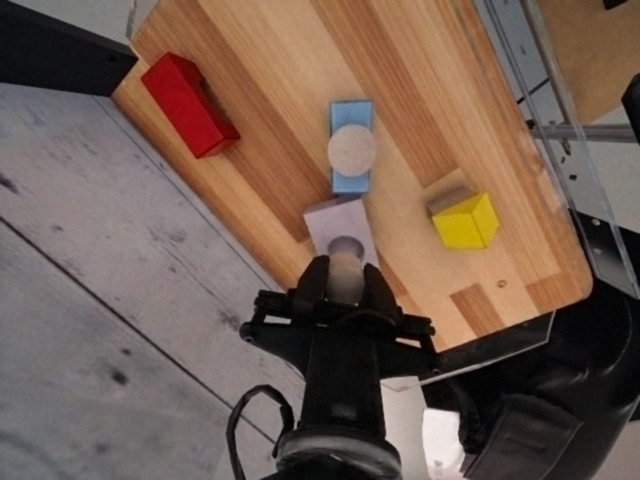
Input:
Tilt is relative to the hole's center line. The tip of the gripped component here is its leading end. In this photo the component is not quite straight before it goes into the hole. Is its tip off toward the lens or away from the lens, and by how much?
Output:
Away from the lens, 6°

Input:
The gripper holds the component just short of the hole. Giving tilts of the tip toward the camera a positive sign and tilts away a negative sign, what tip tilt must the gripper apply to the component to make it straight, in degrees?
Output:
+6°

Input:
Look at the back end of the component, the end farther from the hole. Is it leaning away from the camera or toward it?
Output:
Toward it
